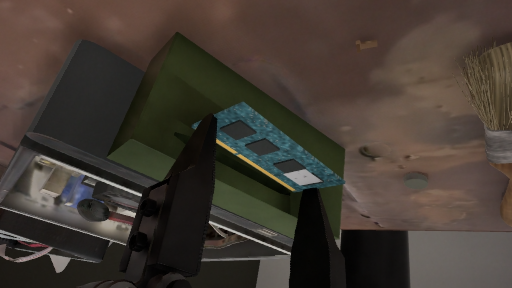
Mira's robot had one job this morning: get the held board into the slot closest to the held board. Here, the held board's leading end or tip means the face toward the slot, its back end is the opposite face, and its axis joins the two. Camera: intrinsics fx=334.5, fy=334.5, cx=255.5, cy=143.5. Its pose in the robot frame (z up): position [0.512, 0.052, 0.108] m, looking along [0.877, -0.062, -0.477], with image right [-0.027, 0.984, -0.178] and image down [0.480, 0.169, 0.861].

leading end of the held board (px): [249, 162]
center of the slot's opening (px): [238, 167]
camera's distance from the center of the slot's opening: 15.7 cm
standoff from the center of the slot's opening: 5.7 mm
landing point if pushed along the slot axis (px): [241, 165]
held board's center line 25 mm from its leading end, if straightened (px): [287, 148]

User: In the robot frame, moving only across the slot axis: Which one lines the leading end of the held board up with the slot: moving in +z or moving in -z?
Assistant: +z

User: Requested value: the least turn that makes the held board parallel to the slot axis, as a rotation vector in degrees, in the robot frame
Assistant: [0, 0, 6]

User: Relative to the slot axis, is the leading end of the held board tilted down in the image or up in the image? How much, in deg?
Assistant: up, 4°

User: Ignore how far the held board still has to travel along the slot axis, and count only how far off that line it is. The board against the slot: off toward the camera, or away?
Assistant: away

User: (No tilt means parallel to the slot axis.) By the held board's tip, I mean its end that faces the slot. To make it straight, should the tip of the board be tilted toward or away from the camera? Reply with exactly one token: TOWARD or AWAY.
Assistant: AWAY

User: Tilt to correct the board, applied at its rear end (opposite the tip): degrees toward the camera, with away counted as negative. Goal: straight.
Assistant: 5°

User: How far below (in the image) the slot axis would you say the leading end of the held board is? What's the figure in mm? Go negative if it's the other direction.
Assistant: -0.3
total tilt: 6°
